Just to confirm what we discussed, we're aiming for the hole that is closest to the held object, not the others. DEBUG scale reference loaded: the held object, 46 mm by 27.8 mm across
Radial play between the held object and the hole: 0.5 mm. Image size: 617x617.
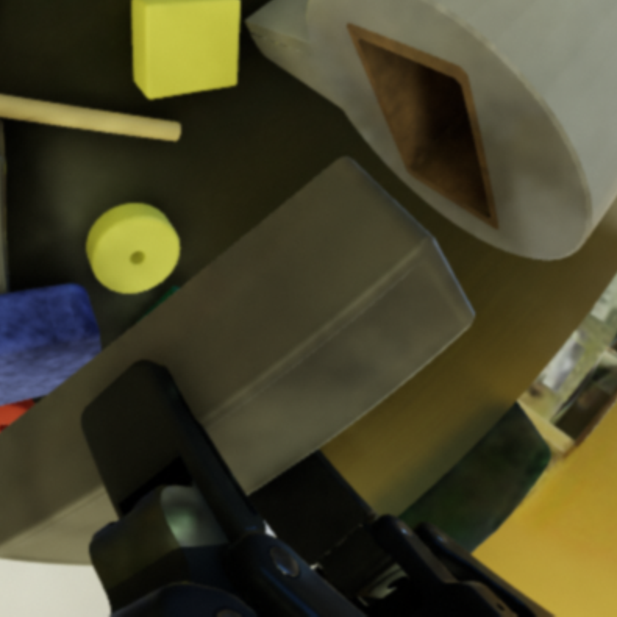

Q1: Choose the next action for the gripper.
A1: Tilt the held object's back end 4 degrees right and 7 degrees to the near side, pivoting on its leading end. Move the held object 15 mm left. Then slide it straight in.
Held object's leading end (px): (419, 244)
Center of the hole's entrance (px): (429, 135)
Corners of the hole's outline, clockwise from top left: (356, 36), (460, 80), (491, 220), (410, 169)
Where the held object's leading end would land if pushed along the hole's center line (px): (477, 181)
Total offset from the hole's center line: 15 mm
